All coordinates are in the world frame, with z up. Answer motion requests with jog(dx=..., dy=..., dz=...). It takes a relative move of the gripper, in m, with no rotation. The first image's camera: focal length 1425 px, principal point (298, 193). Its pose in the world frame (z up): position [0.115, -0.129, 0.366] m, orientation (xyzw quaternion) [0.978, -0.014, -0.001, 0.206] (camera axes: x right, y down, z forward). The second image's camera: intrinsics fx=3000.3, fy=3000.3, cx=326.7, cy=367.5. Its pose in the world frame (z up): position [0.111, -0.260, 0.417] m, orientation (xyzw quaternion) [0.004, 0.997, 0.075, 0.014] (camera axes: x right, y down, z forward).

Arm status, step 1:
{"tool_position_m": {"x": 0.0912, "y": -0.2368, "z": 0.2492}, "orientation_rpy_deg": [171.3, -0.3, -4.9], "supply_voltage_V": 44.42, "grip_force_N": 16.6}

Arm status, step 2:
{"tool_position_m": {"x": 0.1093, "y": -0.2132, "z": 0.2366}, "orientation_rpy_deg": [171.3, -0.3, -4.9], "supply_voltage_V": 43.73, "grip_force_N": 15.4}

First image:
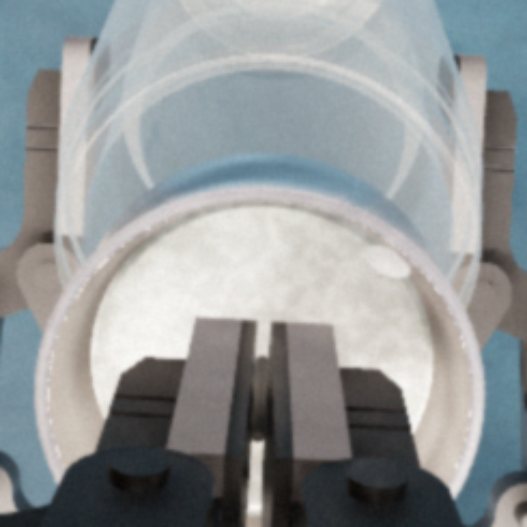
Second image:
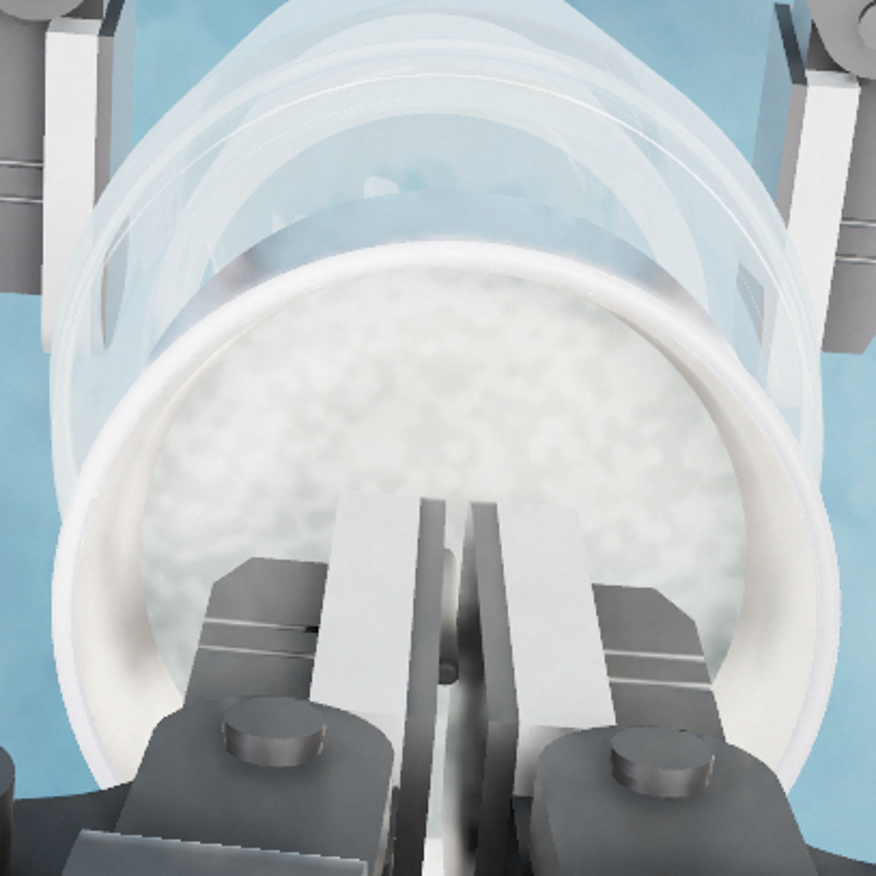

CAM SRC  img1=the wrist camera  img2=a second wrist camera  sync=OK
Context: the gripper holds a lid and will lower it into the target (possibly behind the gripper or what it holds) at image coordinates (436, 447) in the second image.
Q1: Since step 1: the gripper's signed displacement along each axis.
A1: {"x": 0.0181, "y": 0.0236, "z": -0.0126}
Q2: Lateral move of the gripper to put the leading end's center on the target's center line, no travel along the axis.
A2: jog(dx=0.0001, dy=-0.0003, dz=0.0000)
